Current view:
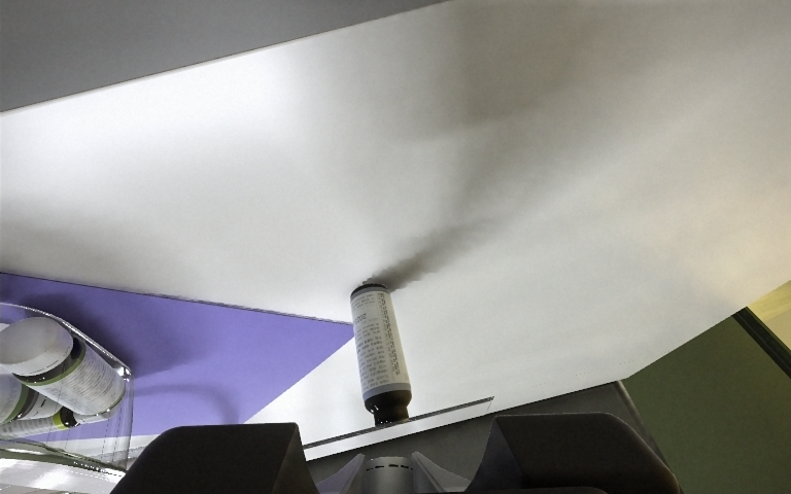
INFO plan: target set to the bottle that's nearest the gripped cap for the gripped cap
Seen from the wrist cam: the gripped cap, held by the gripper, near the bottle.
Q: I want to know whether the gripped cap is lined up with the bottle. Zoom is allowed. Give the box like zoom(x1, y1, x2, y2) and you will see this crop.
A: zoom(310, 364, 440, 494)
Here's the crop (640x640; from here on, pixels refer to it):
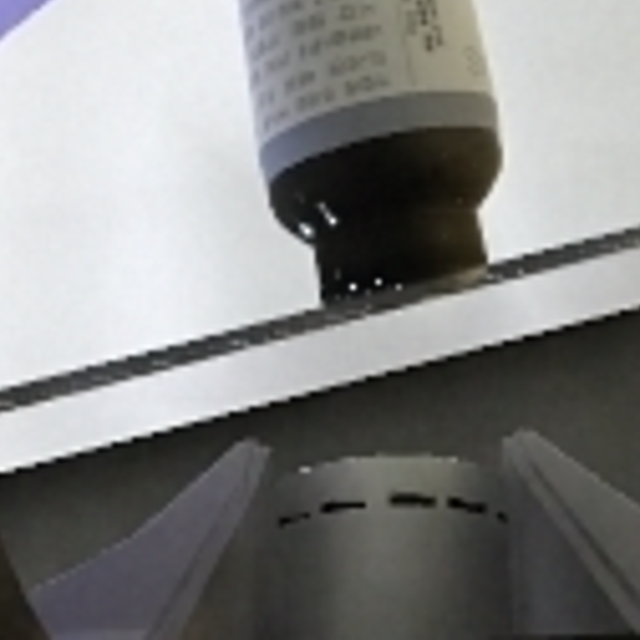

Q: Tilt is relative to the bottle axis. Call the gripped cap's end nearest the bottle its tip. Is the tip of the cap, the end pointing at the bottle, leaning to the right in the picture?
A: Yes

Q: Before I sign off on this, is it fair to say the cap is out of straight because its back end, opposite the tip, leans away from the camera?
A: No

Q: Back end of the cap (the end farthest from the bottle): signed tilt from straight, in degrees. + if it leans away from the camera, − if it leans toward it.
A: -10°

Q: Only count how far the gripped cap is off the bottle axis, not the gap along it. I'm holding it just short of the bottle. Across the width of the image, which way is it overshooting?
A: To the left.

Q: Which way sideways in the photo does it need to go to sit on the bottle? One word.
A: right

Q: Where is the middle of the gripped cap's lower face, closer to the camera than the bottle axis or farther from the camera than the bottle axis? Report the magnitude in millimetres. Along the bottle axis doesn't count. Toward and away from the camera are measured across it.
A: Hard to tell from this view: probably between 5.0 mm closer and 6.0 mm farther. A closer look or another angle would help.

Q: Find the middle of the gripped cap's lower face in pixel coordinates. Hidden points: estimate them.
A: (388, 490)

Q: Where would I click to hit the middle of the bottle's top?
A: (406, 286)

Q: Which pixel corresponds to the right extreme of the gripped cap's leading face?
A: (508, 484)

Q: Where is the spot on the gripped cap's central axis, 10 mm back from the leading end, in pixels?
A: (390, 630)

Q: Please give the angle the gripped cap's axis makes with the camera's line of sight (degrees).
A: 76°

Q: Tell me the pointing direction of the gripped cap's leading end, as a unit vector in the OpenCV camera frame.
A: [-0.03, -0.67, 0.74]

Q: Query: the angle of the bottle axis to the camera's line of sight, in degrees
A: 81°

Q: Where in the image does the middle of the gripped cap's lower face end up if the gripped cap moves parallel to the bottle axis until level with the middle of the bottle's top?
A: (358, 300)

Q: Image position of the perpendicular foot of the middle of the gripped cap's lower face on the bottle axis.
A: (439, 476)
